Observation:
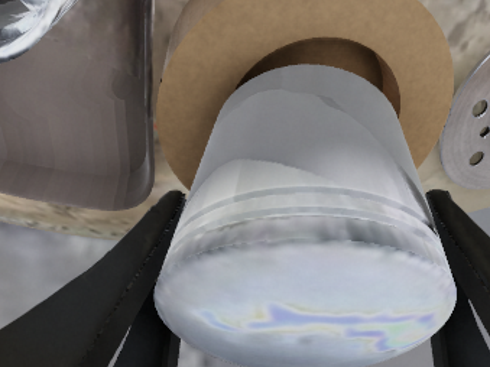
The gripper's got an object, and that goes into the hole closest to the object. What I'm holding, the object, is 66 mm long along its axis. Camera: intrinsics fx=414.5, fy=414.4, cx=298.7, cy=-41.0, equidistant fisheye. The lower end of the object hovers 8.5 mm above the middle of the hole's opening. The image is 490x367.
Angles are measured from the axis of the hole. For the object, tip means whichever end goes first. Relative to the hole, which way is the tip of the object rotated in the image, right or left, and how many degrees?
Right, 12 degrees
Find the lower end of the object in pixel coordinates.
x=307, y=148
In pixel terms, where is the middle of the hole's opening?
x=316, y=123
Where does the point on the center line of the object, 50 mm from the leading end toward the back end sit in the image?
x=309, y=284
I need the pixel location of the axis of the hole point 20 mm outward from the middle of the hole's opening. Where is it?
x=334, y=160
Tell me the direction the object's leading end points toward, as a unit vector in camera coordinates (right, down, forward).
[0.01, -0.21, 0.98]
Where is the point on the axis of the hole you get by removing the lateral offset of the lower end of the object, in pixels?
x=323, y=137
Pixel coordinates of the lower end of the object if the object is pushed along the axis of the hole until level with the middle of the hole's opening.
x=301, y=133
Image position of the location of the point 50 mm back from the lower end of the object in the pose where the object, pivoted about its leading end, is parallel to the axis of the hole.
x=359, y=276
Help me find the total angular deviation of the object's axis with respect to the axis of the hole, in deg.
12 degrees
